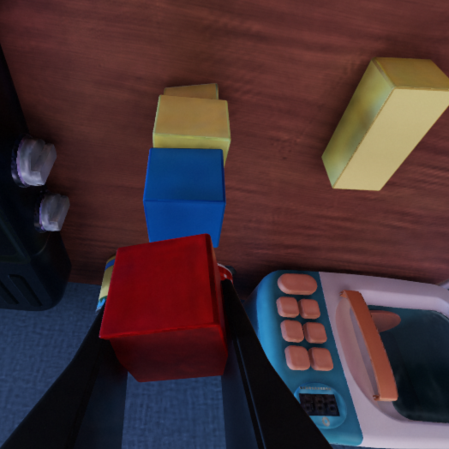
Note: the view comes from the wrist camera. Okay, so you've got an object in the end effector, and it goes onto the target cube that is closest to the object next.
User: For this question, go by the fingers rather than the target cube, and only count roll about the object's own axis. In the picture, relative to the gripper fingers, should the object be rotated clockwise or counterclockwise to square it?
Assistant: It should be rotated clockwise.
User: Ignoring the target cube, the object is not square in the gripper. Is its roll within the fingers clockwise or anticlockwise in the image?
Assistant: Anticlockwise
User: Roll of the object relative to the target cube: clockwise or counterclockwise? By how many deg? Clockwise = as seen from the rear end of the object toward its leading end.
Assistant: counterclockwise, 13 degrees
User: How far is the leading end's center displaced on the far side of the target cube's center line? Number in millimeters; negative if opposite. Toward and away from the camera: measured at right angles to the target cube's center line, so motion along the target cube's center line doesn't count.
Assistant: -3
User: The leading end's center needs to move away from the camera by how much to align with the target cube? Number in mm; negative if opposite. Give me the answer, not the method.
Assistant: 3
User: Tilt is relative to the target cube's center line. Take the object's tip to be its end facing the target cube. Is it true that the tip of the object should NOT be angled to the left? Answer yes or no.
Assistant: yes
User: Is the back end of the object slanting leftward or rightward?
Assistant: It slants rightward.
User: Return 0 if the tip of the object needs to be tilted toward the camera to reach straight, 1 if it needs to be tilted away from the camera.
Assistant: 0
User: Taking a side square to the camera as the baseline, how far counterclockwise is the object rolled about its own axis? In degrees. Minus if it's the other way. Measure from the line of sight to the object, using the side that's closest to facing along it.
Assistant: 16
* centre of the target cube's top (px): [184, 226]
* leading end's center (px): [173, 270]
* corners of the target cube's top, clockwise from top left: [141, 199], [227, 202], [218, 248], [149, 246]
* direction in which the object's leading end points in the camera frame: [0.00, -0.71, 0.71]
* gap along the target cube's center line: 21 mm
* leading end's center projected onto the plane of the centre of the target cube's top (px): [177, 221]
